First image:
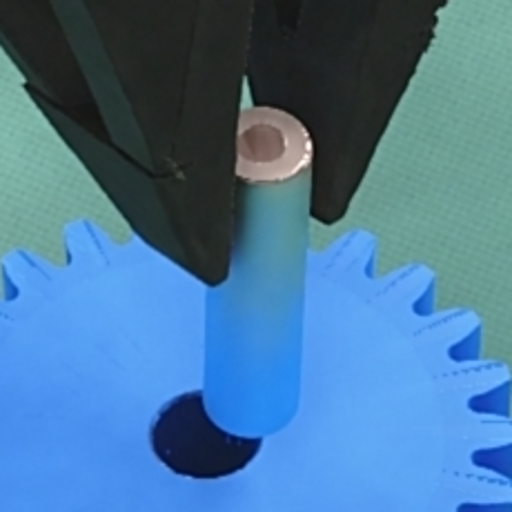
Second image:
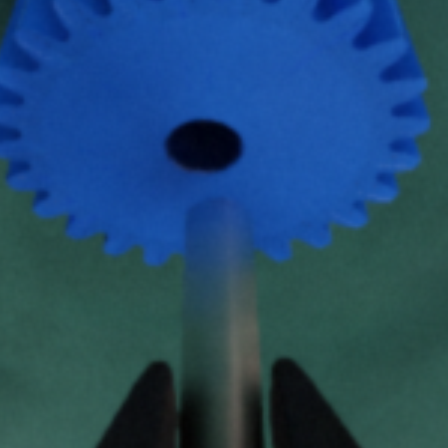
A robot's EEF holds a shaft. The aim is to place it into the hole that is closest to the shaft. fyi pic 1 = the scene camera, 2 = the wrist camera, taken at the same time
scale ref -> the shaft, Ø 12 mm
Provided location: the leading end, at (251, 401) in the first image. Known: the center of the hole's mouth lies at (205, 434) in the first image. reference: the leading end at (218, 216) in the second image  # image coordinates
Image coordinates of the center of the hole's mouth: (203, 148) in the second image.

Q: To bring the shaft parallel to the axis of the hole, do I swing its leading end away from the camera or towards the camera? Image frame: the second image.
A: away

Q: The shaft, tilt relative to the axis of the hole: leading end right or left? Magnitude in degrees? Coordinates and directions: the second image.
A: 0 degrees

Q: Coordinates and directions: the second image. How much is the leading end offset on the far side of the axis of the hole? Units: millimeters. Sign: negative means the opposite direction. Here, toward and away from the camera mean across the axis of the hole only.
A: 6

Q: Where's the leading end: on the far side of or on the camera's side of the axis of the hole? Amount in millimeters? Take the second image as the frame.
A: far side, 6 mm
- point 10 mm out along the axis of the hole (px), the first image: (205, 384)
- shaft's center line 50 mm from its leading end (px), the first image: (261, 144)
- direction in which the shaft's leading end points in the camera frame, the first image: [-0.03, 0.60, 0.80]
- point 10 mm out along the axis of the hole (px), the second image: (203, 189)
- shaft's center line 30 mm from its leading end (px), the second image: (220, 384)
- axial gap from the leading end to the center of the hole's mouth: 11 mm
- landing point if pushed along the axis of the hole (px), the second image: (217, 170)
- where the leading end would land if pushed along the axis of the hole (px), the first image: (251, 455)
